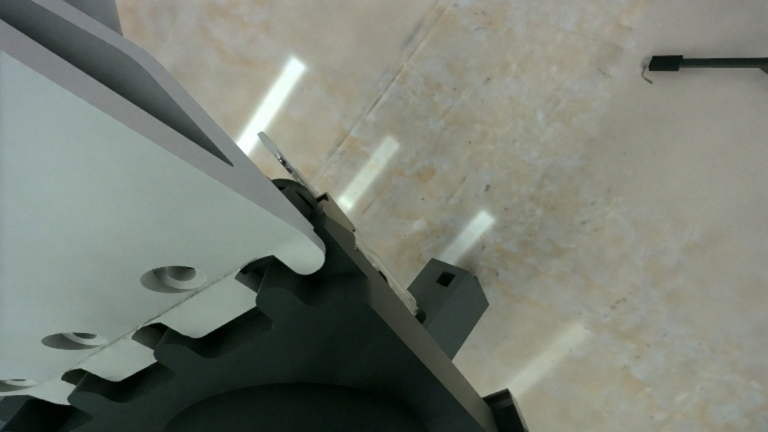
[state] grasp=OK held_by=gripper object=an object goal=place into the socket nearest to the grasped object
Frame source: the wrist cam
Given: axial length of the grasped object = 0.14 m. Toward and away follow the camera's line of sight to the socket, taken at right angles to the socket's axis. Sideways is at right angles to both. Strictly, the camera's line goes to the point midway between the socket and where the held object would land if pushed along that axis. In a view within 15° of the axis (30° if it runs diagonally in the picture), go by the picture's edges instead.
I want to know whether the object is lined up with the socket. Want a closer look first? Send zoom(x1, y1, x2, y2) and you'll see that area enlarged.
zoom(370, 260, 470, 360)
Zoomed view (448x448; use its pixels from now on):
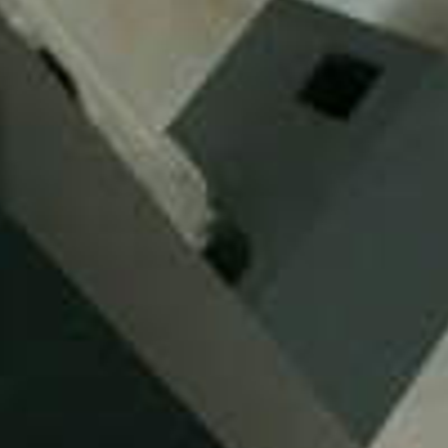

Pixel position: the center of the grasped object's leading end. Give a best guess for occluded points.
[182, 230]

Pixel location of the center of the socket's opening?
[203, 261]

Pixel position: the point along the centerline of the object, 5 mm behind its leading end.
[166, 211]

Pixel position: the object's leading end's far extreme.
[161, 205]

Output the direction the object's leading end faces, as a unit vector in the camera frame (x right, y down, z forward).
[0.50, 0.70, 0.51]

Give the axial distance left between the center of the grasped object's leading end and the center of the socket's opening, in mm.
9.6

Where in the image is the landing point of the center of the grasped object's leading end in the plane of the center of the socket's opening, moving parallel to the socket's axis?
[211, 265]

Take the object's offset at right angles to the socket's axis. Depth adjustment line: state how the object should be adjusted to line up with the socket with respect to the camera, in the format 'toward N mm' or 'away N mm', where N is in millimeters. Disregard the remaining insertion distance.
away 1.6 mm

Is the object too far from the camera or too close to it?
Too close to the camera, by 1.6 mm.

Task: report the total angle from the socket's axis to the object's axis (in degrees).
1
